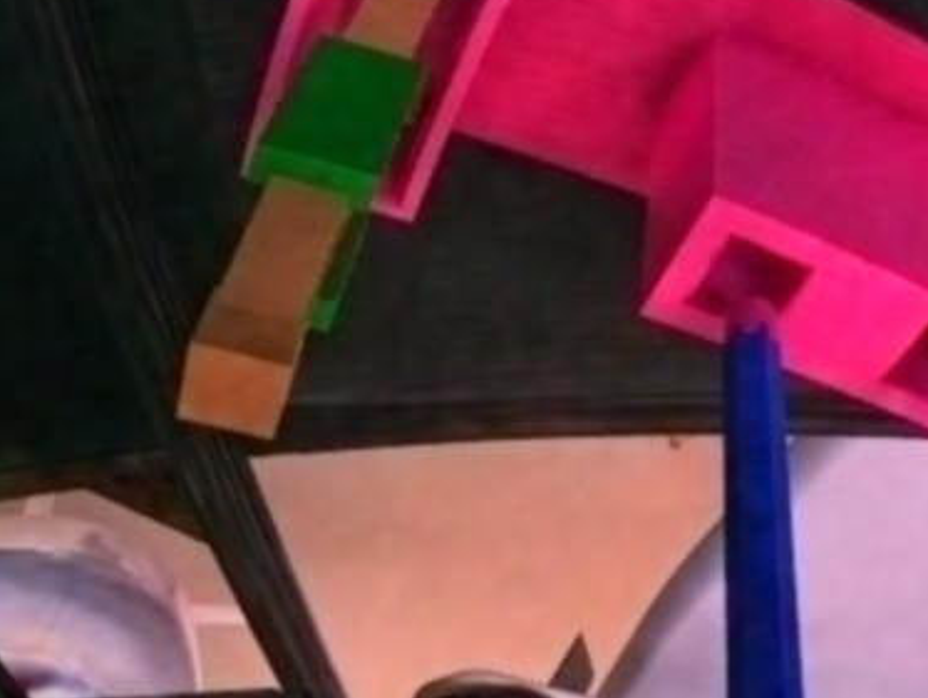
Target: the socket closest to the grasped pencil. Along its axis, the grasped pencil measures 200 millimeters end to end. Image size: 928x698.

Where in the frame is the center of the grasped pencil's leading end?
(750, 314)

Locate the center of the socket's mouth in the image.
(748, 285)

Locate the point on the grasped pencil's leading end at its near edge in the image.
(749, 293)

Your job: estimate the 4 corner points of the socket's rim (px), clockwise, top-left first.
(728, 233), (814, 269), (766, 334), (683, 302)

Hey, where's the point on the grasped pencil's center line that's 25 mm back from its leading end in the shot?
(752, 387)

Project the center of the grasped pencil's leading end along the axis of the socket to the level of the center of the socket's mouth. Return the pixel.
(749, 292)

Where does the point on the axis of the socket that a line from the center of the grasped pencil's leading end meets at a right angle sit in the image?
(748, 307)

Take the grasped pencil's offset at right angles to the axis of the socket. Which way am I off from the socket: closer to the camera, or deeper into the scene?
Deeper into the scene.

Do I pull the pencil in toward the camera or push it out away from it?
Pull it in toward the camera, 1.9 mm.

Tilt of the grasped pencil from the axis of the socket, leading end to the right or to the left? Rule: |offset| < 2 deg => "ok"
ok

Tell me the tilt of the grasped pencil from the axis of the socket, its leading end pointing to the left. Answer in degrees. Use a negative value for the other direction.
-0.2

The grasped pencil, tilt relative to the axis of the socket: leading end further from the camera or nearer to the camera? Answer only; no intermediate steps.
further
